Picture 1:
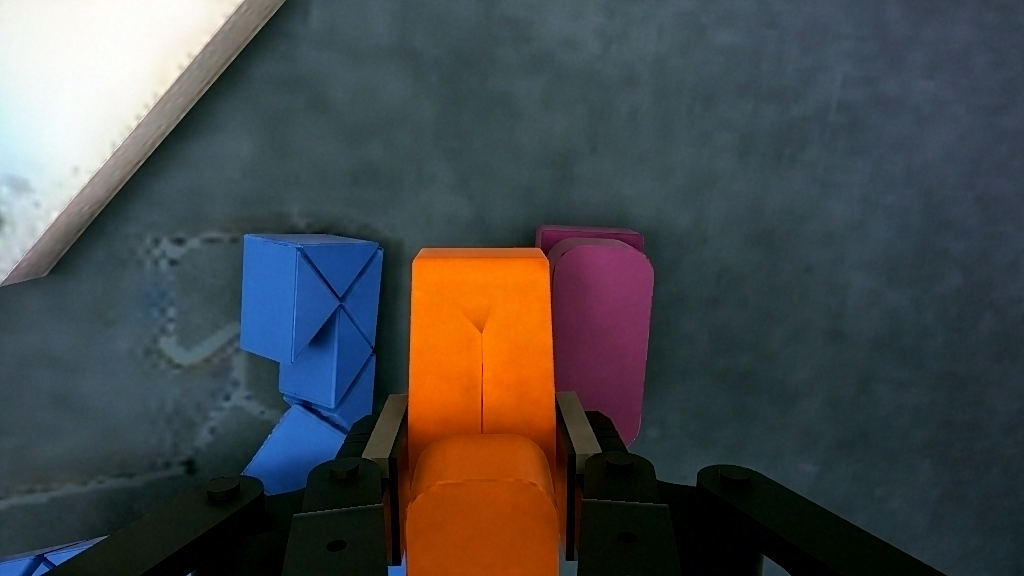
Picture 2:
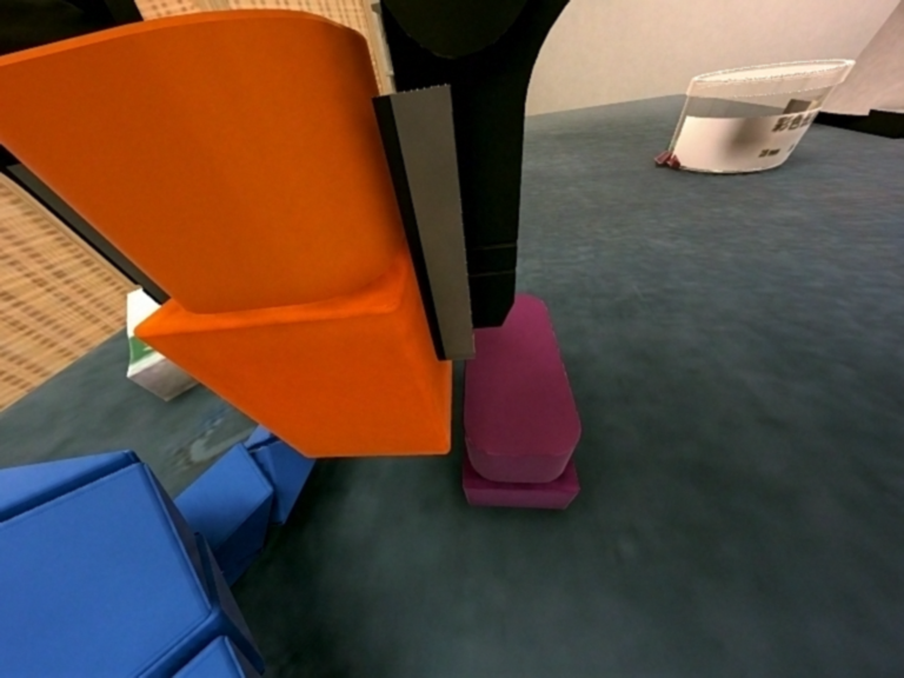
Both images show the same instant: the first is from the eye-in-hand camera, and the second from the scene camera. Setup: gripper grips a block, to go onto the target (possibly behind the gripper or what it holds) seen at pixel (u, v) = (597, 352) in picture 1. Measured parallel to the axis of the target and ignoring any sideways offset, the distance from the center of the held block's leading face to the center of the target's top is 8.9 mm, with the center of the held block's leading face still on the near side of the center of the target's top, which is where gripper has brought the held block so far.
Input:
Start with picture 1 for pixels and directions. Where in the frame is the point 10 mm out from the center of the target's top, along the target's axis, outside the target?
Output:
(604, 363)

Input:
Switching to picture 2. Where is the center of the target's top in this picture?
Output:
(511, 353)

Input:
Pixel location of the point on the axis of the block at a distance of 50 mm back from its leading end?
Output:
(308, 122)

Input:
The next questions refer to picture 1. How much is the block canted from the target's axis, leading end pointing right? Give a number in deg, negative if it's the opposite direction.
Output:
1

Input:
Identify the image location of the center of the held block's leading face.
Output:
(482, 367)

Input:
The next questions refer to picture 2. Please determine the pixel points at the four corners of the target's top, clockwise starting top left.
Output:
(466, 296), (543, 292), (593, 458), (458, 455)

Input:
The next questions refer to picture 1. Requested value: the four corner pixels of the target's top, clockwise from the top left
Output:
(553, 243), (658, 248), (638, 455), (539, 452)

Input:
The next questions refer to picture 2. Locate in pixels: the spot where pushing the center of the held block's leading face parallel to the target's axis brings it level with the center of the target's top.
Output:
(406, 363)

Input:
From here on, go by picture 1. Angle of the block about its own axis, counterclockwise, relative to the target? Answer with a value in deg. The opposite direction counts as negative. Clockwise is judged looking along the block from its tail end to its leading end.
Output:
3

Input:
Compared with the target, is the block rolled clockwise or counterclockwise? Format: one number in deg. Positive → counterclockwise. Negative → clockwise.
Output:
3

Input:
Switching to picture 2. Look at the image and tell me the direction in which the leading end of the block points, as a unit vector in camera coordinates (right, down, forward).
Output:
[0.14, 0.70, 0.70]

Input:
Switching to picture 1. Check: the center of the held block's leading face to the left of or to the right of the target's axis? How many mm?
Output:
left, 31 mm

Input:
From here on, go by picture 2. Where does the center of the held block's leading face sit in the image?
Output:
(399, 343)

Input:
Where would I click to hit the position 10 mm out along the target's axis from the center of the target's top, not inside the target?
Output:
(512, 330)

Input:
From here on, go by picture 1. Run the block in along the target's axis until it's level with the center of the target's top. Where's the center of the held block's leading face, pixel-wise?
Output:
(482, 357)

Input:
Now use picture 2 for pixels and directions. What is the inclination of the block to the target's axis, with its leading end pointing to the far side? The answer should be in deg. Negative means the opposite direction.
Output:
0
